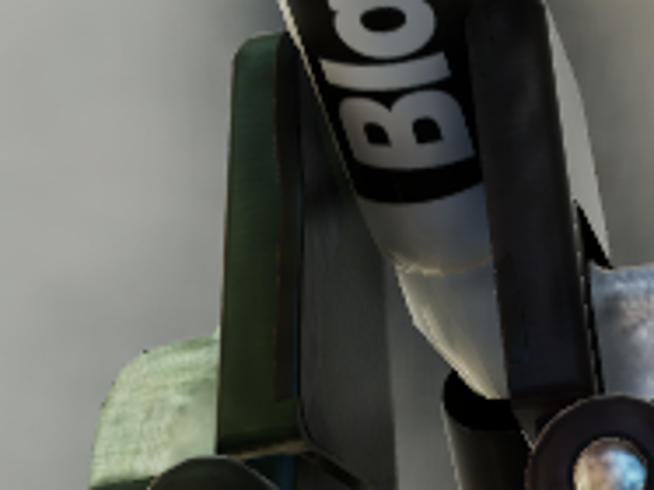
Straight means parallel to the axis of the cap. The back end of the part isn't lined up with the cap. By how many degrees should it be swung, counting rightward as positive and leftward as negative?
+2°

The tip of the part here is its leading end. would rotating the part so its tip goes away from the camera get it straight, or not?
no
